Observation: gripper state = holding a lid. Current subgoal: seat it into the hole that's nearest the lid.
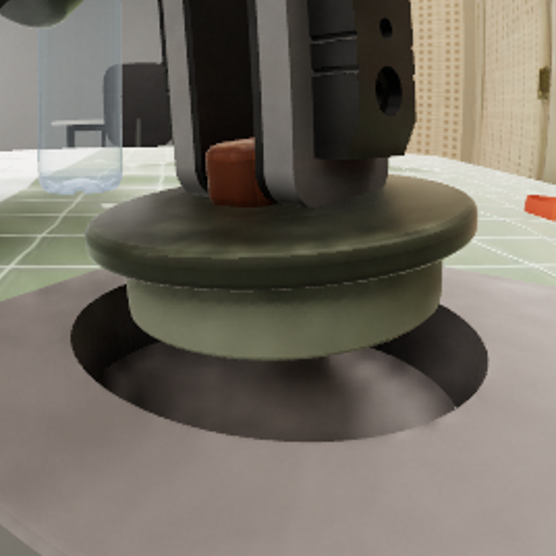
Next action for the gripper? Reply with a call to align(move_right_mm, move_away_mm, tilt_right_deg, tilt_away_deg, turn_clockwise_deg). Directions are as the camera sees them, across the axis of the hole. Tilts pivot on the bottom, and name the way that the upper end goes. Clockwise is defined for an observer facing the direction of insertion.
align(-0.2, -5.3, 6, 2, 0)
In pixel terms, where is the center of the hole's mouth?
(281, 322)
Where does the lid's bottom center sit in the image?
(285, 289)
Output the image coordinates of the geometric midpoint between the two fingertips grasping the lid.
(281, 145)
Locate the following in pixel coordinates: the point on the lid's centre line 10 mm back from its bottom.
(281, 227)
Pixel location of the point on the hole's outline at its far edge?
(285, 266)
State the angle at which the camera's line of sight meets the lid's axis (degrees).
70 deg
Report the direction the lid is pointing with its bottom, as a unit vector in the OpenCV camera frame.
[0.12, 0.95, 0.28]
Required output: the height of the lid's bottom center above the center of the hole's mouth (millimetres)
3.6 mm
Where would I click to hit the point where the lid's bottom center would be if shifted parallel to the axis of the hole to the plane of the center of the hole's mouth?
(283, 310)
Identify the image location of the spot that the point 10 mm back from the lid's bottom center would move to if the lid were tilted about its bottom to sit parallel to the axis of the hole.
(288, 227)
